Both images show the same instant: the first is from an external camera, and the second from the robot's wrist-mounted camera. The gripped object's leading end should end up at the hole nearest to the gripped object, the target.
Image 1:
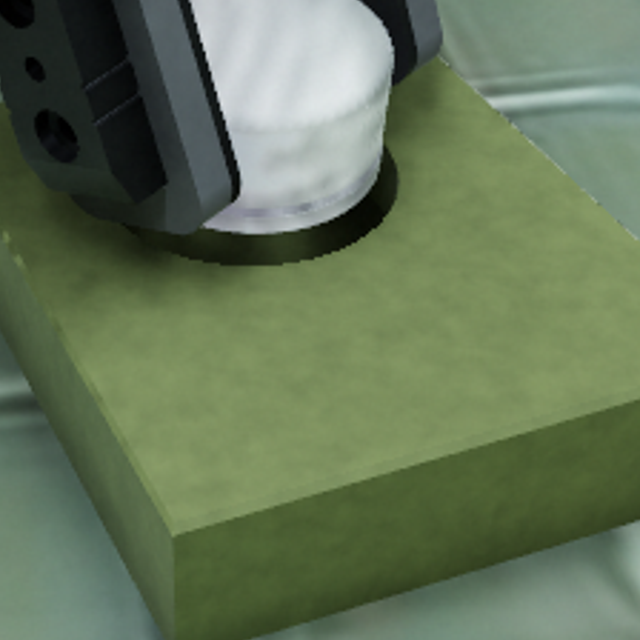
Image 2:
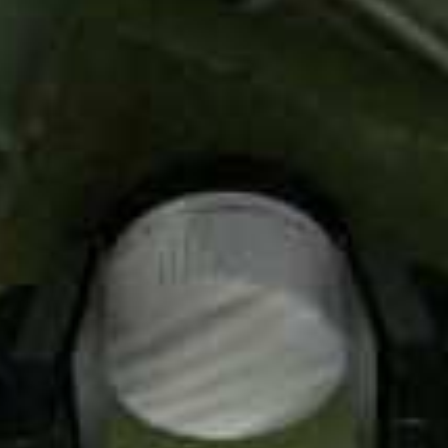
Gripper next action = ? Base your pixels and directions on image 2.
Swing the gripped object's back end 5 degrees toward the viewer, pivoting on its leading end. Then slide it straight in.
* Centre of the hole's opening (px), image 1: [246, 174]
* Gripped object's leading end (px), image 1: [244, 147]
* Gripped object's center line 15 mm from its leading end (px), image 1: [252, 44]
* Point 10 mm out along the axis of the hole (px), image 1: [246, 105]
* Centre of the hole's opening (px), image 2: [223, 260]
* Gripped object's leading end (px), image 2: [223, 278]
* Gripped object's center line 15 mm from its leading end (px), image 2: [226, 362]
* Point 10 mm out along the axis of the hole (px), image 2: [225, 308]
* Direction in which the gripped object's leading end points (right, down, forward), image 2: [-0.03, -0.58, 0.81]
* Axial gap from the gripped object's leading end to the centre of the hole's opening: 4.0 mm
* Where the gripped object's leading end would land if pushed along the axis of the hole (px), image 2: [221, 260]
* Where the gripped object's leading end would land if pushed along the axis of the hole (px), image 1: [244, 174]
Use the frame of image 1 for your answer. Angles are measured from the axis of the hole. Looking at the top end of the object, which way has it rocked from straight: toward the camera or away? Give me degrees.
Toward the camera, 4°
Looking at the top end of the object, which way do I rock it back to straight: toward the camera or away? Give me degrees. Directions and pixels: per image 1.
Away from the camera, 4°
